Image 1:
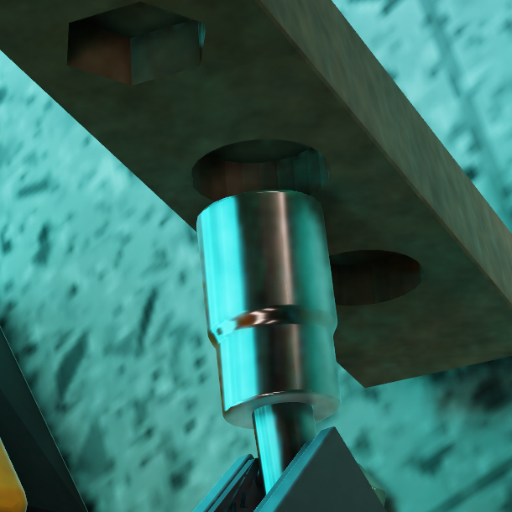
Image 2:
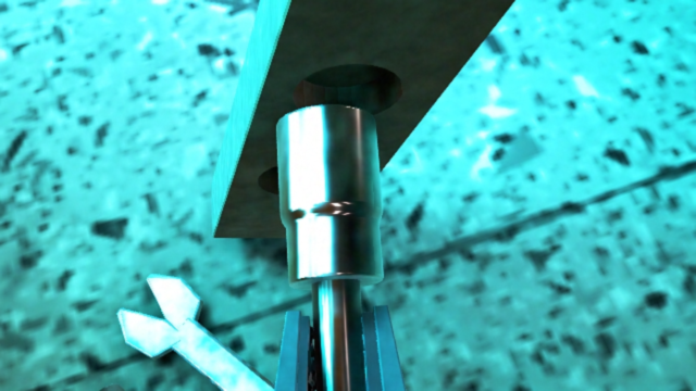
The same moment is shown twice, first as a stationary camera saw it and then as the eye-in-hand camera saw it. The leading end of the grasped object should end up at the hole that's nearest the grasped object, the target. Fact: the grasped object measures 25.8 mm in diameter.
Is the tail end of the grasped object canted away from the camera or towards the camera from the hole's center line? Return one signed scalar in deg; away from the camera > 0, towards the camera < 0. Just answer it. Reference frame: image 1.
5
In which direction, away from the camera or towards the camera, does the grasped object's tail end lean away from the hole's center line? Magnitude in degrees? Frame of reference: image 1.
Away, 5°
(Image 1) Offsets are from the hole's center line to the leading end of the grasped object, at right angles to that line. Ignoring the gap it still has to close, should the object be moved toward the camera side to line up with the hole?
Yes
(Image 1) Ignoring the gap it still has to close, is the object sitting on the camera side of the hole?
No
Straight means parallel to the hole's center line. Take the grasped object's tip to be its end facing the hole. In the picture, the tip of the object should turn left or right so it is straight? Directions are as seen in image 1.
right
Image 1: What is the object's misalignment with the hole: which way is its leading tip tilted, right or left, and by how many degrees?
Left, 3 degrees
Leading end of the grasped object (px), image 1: [259, 214]
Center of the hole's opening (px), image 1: [260, 174]
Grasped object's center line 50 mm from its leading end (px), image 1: [287, 450]
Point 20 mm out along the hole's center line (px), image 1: [266, 263]
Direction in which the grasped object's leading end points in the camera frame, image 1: [-0.10, -0.91, 0.41]
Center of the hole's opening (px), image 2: [348, 94]
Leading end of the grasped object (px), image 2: [325, 123]
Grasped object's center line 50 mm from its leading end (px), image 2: [338, 315]
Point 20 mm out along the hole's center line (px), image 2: [355, 165]
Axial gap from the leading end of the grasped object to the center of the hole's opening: 4.3 mm
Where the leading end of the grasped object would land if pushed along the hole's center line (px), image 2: [324, 109]
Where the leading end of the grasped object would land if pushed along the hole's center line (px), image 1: [258, 195]
